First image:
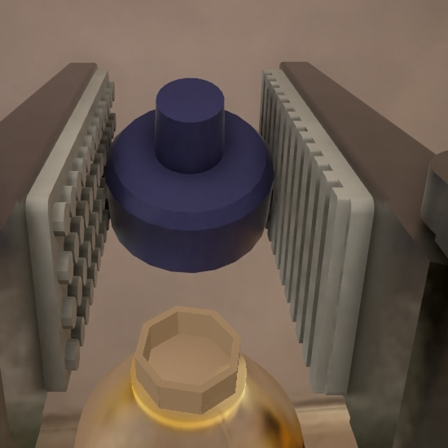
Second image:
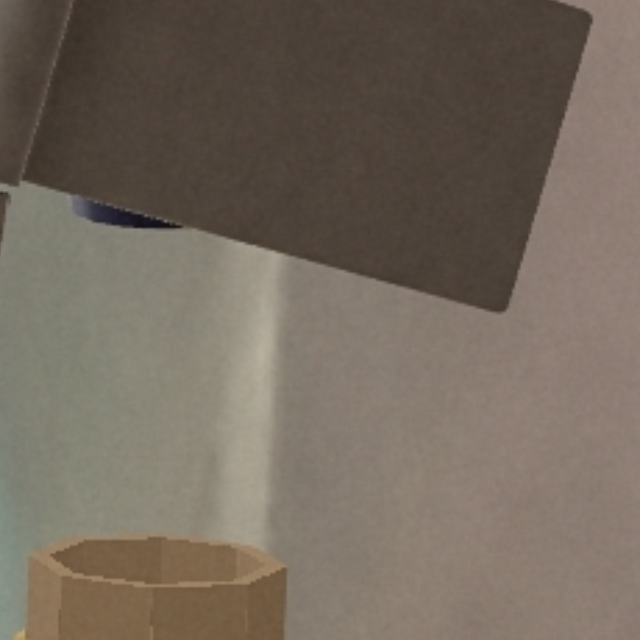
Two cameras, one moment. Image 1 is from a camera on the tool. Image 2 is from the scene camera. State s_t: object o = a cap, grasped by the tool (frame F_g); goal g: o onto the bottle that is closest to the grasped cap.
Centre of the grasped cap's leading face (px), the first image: x=188, y=207
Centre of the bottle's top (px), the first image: x=188, y=346
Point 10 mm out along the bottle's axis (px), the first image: x=188, y=310
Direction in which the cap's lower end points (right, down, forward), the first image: [0.03, 0.64, 0.77]
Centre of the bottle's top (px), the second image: x=158, y=560
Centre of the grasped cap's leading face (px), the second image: x=231, y=187
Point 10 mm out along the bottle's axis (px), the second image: x=163, y=432
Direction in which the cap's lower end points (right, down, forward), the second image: [0.10, 0.96, 0.26]
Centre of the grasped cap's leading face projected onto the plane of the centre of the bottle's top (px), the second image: x=215, y=555
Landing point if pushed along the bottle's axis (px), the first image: x=188, y=324
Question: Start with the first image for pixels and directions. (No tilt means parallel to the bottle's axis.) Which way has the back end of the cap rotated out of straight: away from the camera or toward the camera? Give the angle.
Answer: Toward the camera, 10°
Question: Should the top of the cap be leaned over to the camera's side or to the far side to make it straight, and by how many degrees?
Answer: To the far side, 10 degrees.
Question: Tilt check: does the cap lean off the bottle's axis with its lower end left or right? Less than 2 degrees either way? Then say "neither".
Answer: neither
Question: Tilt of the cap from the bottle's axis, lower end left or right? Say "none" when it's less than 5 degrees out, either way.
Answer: none
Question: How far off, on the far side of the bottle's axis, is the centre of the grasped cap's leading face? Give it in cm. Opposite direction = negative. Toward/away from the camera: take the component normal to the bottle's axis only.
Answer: 0.51
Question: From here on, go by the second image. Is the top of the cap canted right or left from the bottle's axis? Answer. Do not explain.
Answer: Left
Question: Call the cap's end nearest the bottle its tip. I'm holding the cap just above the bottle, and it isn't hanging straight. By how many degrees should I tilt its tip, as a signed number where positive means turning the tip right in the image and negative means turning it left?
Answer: -8°
